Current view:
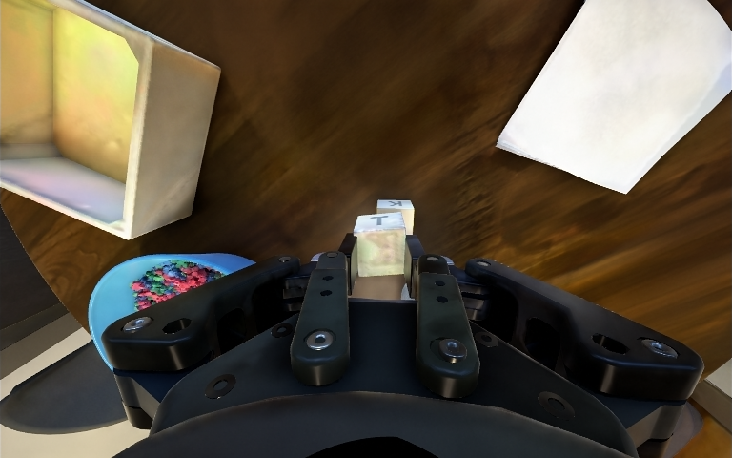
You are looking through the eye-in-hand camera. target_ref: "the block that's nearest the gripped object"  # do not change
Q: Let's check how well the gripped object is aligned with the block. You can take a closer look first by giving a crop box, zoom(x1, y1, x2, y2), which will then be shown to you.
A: zoom(310, 150, 440, 280)
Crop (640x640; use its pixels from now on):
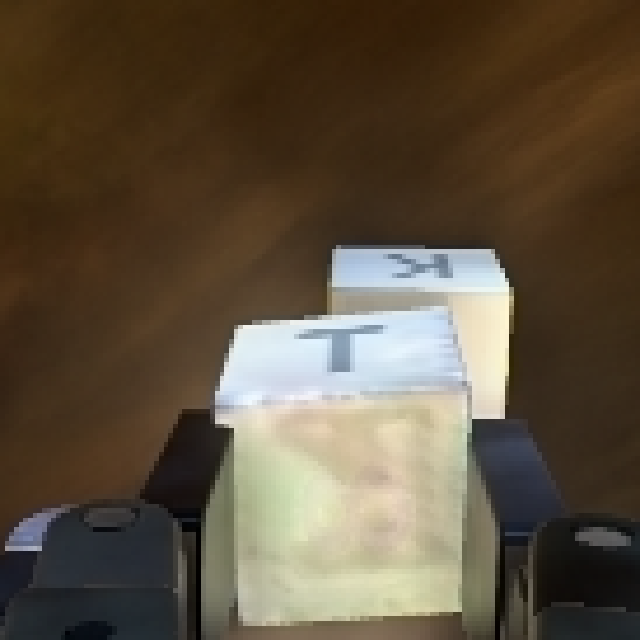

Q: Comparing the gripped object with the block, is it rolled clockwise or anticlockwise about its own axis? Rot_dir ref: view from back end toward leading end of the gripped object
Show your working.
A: Across its leading end, its midline runs from (245, 423) to (456, 406)
Matched to the block, that would run from (244, 412) to (456, 416)
So it's rolled about 6° anticlockwise
Answer: anticlockwise

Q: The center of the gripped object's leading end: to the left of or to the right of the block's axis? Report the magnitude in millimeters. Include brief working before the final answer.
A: Leading end at (350, 414), block at (417, 375)
Gap along the axis ≈ 27.1 mm
Pushed straight on, it lands at (351, 355)
Its miss has a component of 64.6 px to the left
Scale that way ≈ 6.15 px/mm
Offset = 64.6 / 6.15 = 10.5 mm
Answer: left, 10.5 mm

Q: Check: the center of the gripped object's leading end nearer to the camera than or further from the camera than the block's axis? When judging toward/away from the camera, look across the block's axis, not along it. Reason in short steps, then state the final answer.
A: Leading end at (350, 414), block at (417, 375)
Gap along the axis ≈ 27.1 mm
Pushed straight on, it lands at (351, 355)
Its miss has a component of 24.5 px nearer to the camera
Scale that way ≈ 5.86 px/mm
Offset = 24.5 / 5.86 = 4.2 mm
Answer: nearer
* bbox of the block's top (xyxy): [325, 286, 514, 462]
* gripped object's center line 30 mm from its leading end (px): (350, 505)
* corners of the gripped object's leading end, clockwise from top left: (233, 323), (449, 304), (462, 502), (257, 518)
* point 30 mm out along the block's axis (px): (426, 445)
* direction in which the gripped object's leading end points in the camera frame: [0.06, -0.34, 0.94]
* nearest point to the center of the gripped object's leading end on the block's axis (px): (425, 437)
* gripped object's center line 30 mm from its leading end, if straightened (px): (348, 504)
